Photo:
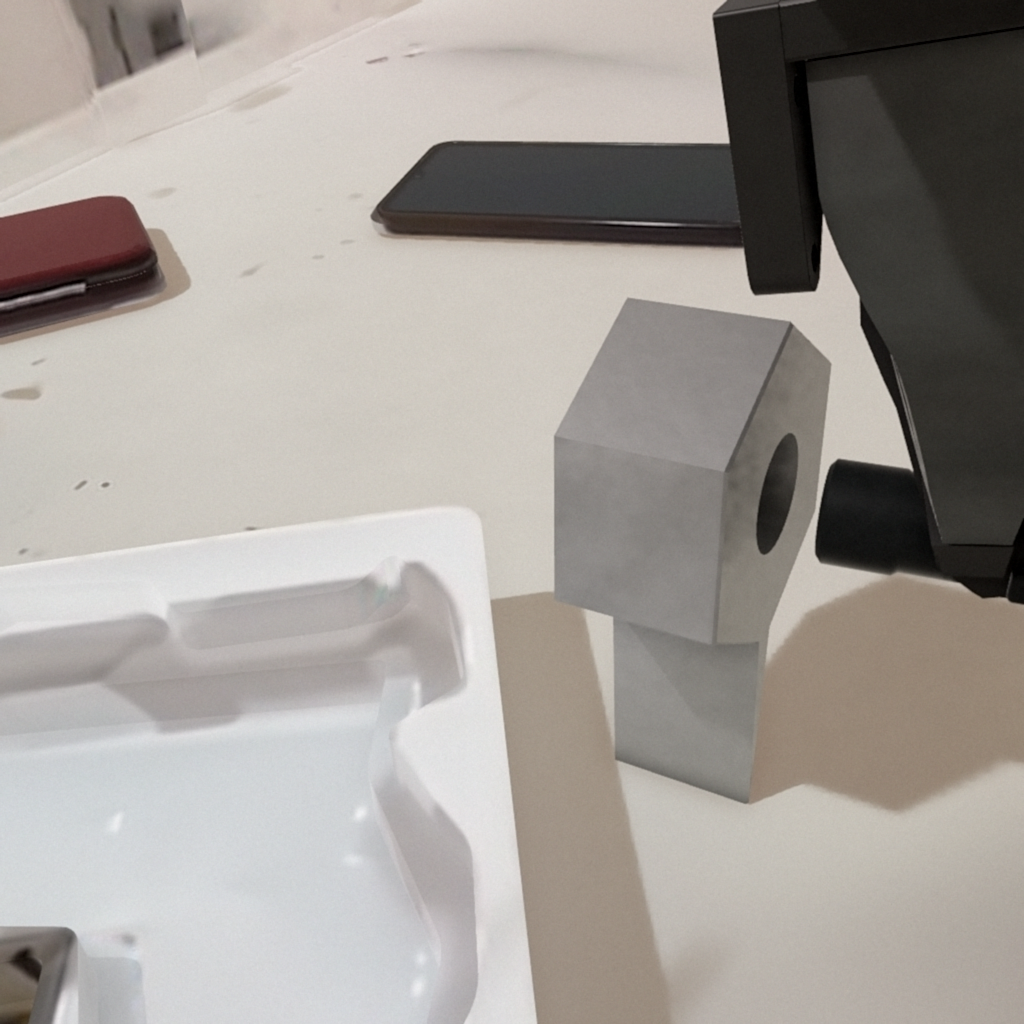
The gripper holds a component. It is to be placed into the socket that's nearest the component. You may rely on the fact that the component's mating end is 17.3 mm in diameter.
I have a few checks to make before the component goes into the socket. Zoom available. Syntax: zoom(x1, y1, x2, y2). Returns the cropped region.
zoom(680, 410, 940, 670)
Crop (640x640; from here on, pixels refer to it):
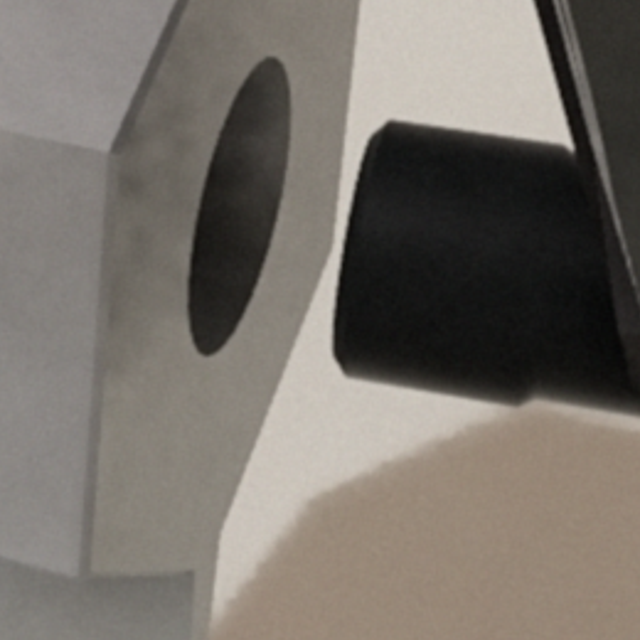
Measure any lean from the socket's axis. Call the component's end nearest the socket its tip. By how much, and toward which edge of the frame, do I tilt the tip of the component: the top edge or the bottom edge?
3° toward the top edge
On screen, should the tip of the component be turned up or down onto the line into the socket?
up
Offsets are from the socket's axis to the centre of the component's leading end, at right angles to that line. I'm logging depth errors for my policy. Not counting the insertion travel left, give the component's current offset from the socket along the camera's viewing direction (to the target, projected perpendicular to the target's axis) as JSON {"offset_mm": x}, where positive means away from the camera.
{"offset_mm": -5}
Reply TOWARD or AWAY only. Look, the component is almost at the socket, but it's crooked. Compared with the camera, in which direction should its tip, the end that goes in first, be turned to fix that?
AWAY
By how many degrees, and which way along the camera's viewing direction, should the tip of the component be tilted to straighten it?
7° away from the camera
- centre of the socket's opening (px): (241, 207)
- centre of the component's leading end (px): (353, 246)
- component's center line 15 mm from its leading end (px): (589, 284)
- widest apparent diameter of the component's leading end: 262 px
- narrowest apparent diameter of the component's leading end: 24 px
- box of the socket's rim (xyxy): [187, 56, 291, 356]
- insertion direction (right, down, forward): [-0.87, -0.22, 0.45]
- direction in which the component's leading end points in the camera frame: [-0.93, -0.16, 0.34]
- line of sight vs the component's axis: 85°
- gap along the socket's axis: 9 mm
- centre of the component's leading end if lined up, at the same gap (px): (372, 235)
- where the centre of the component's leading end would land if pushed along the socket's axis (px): (219, 217)
